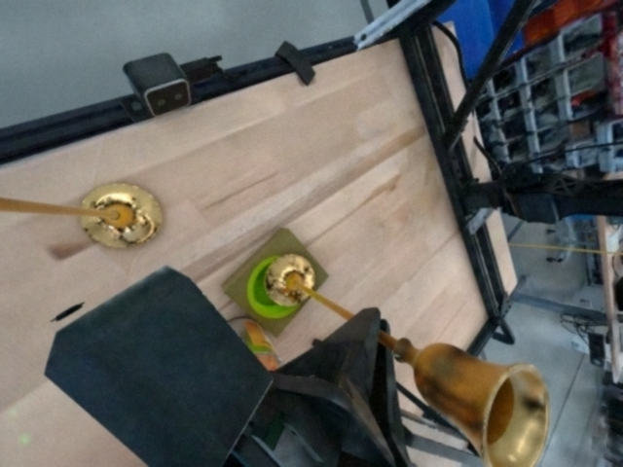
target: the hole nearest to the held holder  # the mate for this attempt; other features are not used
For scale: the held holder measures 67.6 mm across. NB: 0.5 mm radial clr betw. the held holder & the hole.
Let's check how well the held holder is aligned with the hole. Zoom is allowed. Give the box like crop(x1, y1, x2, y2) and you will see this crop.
crop(250, 170, 530, 450)
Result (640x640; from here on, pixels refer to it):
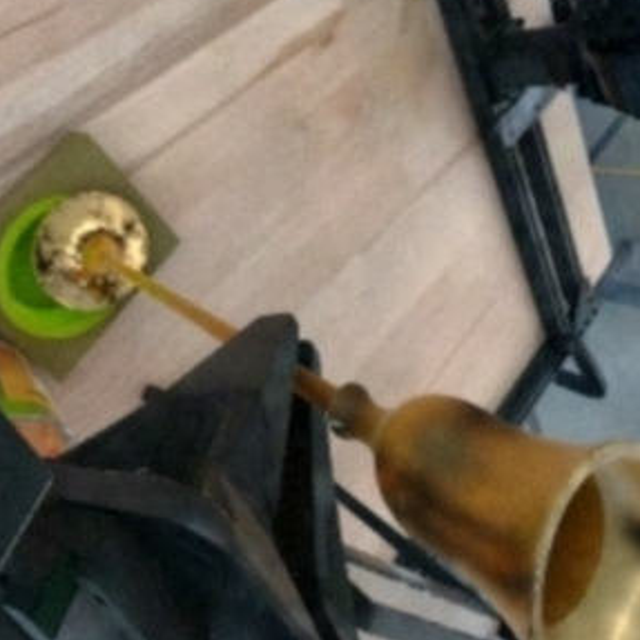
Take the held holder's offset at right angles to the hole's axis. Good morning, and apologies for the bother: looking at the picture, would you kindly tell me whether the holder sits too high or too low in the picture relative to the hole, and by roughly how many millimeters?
Too high, by 8.9 mm
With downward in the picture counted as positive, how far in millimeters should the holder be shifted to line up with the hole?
+8.9 mm
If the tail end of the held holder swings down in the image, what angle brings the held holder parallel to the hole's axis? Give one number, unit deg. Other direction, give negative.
4
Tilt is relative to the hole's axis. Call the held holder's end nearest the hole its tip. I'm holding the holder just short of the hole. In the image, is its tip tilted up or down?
Down
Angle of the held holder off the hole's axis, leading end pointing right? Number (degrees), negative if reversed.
6
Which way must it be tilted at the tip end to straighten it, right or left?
left
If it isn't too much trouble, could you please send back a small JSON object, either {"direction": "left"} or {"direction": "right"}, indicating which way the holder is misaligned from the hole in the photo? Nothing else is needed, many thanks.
{"direction": "right"}
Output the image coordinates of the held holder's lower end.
(91, 249)
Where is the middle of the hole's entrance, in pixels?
(67, 265)
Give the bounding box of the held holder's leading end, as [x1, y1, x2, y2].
[32, 191, 145, 309]
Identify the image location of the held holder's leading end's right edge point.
(145, 243)
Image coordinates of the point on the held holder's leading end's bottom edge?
(92, 308)
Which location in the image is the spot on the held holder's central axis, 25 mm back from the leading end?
(104, 257)
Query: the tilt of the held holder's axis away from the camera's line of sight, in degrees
19
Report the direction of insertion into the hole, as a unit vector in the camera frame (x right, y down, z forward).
[-0.46, -0.04, 0.89]
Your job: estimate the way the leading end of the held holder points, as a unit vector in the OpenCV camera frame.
[-0.36, 0.03, 0.93]
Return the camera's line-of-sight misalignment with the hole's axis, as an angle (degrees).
25
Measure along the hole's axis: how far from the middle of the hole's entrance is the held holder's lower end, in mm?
Unclear at this size: probably 0 to 16 mm. A closer look would help.
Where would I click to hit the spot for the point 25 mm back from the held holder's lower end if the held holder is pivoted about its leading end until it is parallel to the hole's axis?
(108, 260)
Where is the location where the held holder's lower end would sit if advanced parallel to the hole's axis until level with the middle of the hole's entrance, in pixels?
(88, 247)
